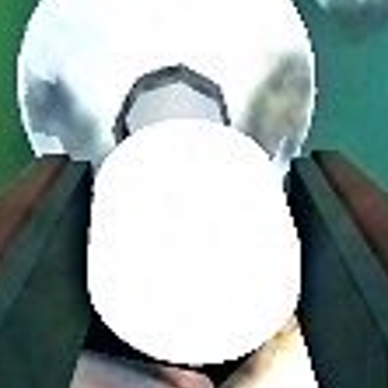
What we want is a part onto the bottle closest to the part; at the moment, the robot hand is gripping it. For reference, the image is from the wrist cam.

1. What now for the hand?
Tilt the part's back end 12° toward the top of the picture, pivoting on its leading end. Move the part 2 mm to the left and 3 mm toward the top of the picture. Then push it straight on.

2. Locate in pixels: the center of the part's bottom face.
(188, 208)

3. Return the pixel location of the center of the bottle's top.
(173, 137)

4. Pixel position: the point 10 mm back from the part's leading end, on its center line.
(188, 245)

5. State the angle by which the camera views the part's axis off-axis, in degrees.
30

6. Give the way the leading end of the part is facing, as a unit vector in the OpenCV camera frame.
[-0.02, -0.54, 0.84]

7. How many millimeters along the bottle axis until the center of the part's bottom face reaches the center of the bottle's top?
Hard to tell when looking along the axis: about 28 to 44 mm. A look from the side would settle it.

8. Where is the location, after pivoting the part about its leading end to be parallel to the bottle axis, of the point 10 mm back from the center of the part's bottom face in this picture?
(188, 231)

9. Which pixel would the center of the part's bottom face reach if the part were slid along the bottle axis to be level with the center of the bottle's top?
(186, 151)

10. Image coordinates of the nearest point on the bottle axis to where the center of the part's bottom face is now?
(172, 191)

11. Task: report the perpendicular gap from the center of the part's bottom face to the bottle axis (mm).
4
